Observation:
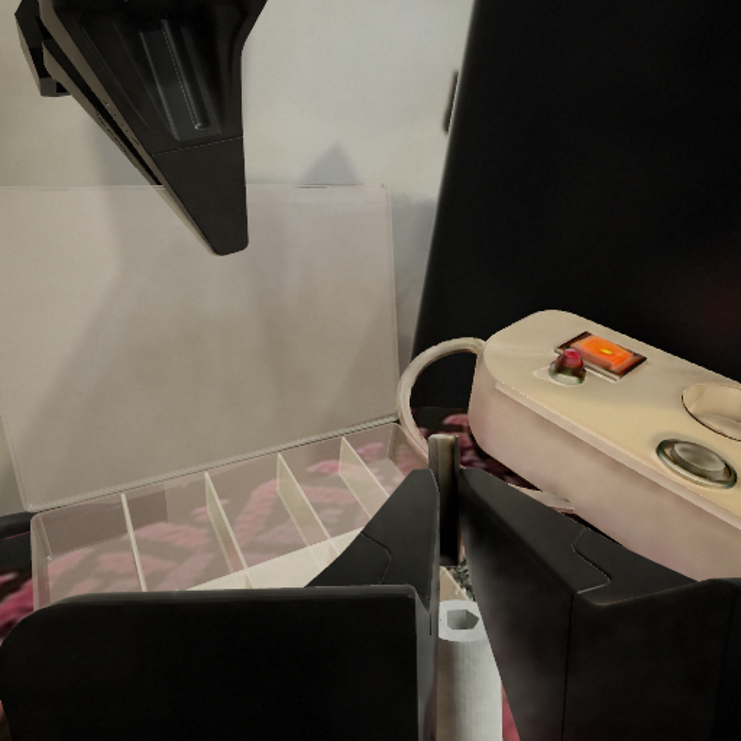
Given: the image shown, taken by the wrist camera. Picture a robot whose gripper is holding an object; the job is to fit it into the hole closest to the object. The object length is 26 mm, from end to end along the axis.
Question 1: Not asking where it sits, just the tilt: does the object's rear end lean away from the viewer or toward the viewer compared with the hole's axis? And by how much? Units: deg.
Away, 5°

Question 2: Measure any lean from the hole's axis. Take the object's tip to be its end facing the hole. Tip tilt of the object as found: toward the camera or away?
As found, the tip is tilted 5° toward the camera.

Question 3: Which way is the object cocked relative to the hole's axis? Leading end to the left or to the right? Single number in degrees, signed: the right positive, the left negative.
0

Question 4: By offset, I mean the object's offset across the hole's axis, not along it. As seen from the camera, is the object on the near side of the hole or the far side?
far

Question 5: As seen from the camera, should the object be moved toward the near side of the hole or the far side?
near
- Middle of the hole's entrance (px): (459, 619)
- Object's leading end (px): (447, 562)
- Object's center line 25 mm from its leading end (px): (443, 440)
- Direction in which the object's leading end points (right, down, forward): [0.04, 1.00, 0.00]
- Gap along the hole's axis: 11.2 mm
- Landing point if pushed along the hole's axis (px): (449, 614)
